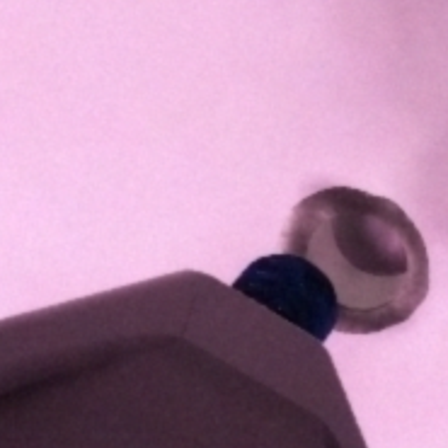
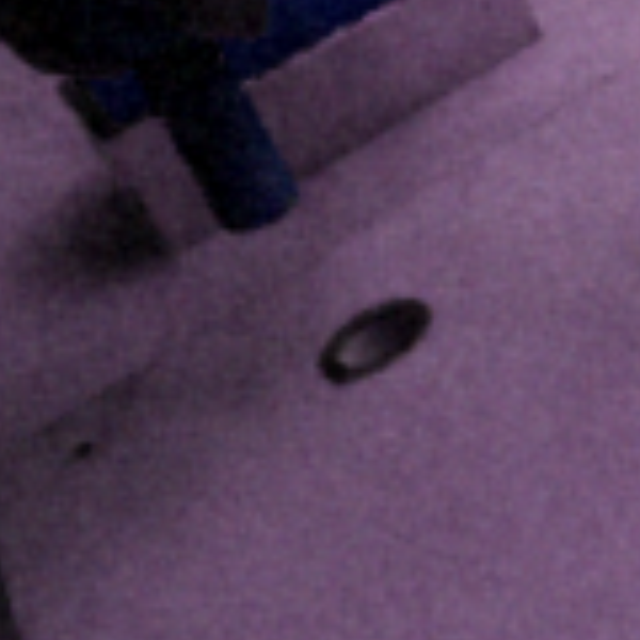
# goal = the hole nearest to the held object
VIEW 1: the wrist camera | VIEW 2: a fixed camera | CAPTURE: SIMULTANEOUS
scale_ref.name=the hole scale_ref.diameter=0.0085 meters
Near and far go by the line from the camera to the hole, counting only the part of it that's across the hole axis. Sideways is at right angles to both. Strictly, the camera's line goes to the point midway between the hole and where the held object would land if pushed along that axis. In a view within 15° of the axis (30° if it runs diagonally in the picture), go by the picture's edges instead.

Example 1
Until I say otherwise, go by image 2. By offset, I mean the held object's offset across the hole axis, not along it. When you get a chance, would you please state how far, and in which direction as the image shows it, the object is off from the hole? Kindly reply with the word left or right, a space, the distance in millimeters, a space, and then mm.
left 3.1 mm
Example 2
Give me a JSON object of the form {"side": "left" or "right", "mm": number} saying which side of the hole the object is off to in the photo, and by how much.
{"side": "left", "mm": 3.1}
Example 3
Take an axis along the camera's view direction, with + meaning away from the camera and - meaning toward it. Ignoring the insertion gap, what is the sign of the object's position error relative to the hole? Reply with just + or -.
-
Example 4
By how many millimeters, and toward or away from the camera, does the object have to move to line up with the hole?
1.5 mm away from the camera.
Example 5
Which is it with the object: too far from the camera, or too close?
Too close to the camera, 1.5 mm.
